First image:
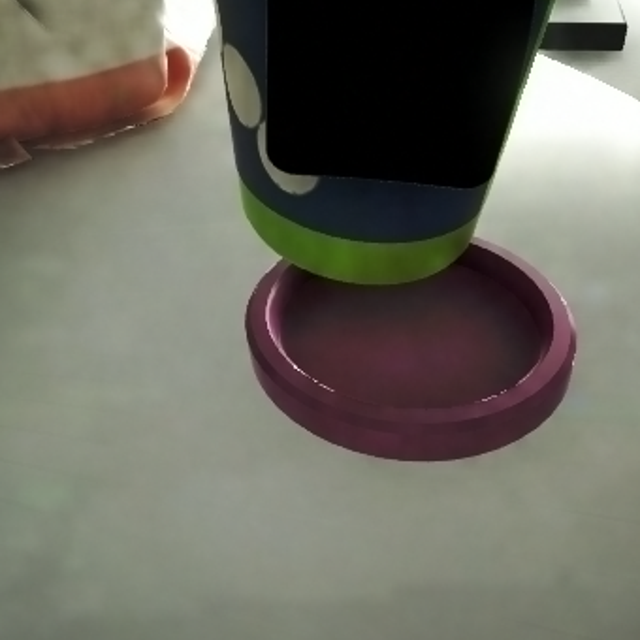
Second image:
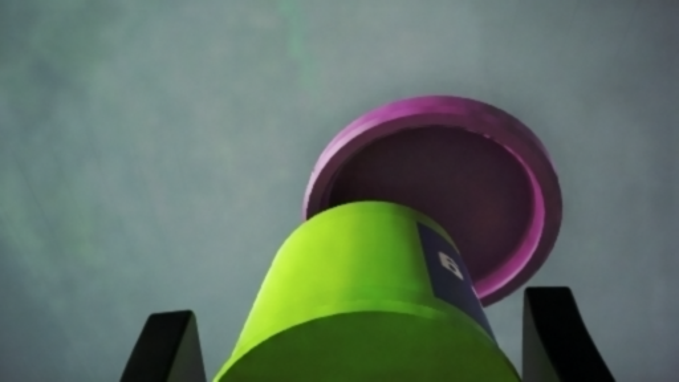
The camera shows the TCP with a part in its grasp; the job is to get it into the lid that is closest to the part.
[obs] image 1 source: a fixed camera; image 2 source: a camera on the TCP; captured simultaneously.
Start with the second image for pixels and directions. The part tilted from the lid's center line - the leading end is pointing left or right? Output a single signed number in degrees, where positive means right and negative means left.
-5.4
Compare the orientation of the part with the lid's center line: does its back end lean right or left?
right
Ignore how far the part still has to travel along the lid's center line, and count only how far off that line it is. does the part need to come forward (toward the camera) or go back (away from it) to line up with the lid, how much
forward, 9 mm
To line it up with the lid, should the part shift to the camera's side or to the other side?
the camera's side
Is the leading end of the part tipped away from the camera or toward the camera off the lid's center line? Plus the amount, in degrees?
away, 7.9°
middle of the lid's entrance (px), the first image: (407, 305)
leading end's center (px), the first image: (358, 207)
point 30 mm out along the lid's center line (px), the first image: (415, 103)
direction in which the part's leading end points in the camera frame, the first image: [-0.10, 0.70, 0.71]
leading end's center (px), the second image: (365, 285)
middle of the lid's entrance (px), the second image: (428, 222)
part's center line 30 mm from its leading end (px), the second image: (369, 377)
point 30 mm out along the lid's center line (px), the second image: (426, 319)
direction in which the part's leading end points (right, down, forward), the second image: [0.01, -0.37, 0.93]
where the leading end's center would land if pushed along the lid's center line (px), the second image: (369, 257)
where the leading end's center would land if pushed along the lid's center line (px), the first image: (359, 260)
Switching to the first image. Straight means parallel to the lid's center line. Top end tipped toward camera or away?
toward
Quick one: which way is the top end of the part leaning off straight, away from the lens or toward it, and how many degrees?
Toward the lens, 6.4°
